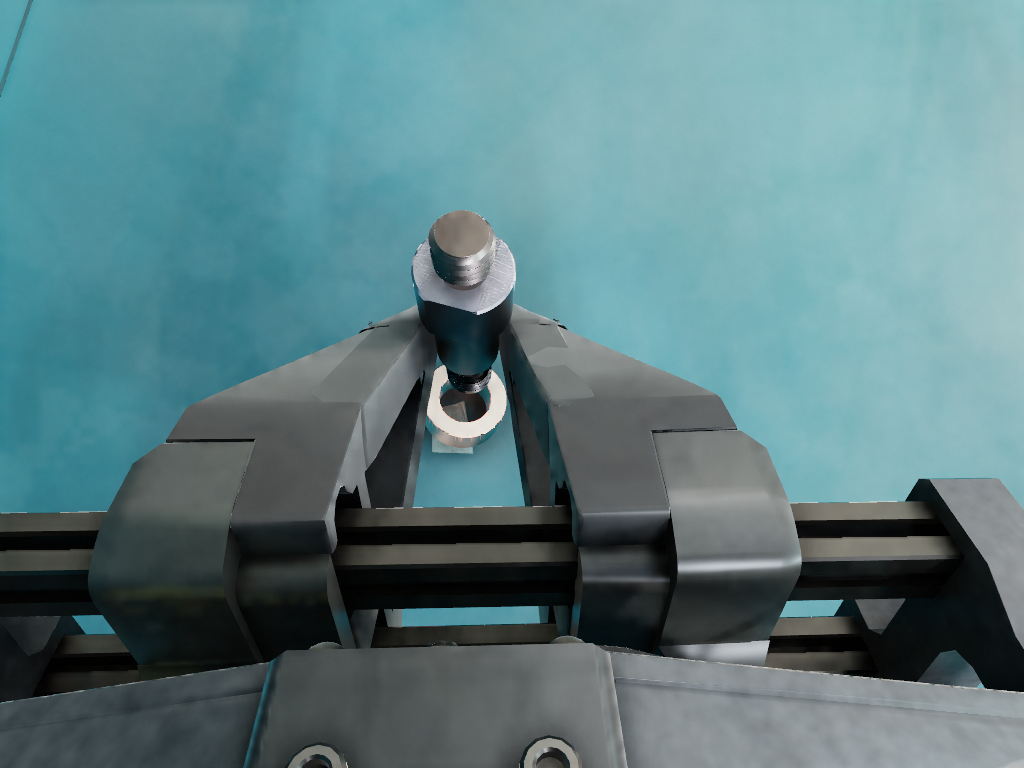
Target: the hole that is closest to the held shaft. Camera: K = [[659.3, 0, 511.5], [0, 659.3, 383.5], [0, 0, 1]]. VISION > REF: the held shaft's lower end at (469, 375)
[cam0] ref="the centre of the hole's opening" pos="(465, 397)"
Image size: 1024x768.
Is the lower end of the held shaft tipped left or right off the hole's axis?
Right
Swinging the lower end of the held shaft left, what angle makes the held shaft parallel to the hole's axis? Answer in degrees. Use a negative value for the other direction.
6.3
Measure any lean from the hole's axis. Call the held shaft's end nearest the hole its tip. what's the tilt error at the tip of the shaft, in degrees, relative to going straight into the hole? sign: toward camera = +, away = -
-3.9°
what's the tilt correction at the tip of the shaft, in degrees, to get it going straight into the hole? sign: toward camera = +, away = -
+3.9°
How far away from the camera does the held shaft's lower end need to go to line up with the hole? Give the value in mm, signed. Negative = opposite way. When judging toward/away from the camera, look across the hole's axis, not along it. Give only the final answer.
2.0
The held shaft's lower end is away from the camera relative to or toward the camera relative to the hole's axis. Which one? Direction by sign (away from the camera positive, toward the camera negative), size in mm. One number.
-2.0
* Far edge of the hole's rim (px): (471, 374)
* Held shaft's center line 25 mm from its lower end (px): (467, 336)
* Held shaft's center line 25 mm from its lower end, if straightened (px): (480, 332)
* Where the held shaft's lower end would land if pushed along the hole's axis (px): (462, 403)
